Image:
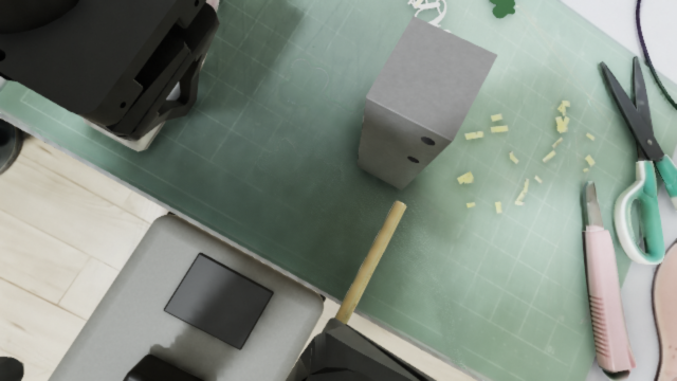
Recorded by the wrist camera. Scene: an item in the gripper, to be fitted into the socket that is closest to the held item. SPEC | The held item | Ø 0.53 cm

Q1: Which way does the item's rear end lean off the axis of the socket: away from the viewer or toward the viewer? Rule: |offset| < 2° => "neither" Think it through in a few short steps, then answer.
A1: If it were straight, the item would be seen about 78° from end-on
It's seen about 77° from end-on
Its rear end leans 78 - 77 = 1° toward the viewer, so its leading end points away from the viewer
So: neither
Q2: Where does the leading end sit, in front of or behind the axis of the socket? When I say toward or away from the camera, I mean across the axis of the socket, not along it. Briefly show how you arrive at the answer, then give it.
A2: Leading end at (401, 203), socket at (427, 141)
Gap along the axis ≈ 26.0 mm
Pushed straight in, it lands at (429, 150)
Its miss has a component of 8.3 px away from the viewer
Scale that way ≈ 0.99 px/mm
Offset = 8.3 / 0.99 = 8.4 mm
So: behind
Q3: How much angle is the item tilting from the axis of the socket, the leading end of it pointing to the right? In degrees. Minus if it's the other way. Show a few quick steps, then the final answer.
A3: Leading end at (401, 203)
30 mm back along its center line: (367, 268)
If it were straight, that would be at (366, 267)
The difference has a component of 1.0 px to the right
At about 2.55 px/mm, that's 1.0 / 2.55 = 0.4 mm
Its rear end leans asin(0.4 / 30) = 1° that way, so its leading end points to the left
So: -1
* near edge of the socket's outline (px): (429, 138)
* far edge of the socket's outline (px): (426, 144)
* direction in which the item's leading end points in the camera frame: [0.48, -0.86, 0.17]
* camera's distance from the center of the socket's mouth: 12.7 cm
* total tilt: 1°
